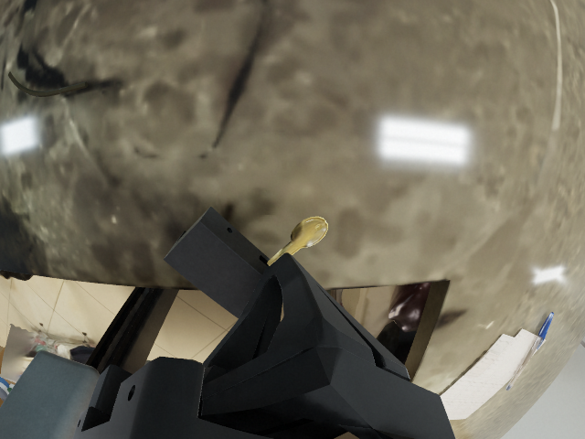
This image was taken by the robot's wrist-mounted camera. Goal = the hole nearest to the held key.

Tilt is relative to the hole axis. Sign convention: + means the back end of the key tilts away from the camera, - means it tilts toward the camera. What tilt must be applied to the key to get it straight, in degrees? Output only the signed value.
-9.2

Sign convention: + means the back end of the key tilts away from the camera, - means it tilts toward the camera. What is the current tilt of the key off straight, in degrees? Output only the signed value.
+9.2

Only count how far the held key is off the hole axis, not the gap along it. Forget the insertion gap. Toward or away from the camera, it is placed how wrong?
Too much toward the camera

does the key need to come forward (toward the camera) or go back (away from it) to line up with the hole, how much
back, 5 mm

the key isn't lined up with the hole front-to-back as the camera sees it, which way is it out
forward, toward the camera

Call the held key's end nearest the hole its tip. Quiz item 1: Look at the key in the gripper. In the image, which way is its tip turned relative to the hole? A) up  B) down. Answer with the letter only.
B

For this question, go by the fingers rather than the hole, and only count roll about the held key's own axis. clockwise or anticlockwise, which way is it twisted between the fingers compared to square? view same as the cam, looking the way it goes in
anticlockwise

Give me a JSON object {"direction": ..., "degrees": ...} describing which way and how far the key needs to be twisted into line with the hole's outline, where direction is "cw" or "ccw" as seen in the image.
{"direction": "cw", "degrees": 32.2}
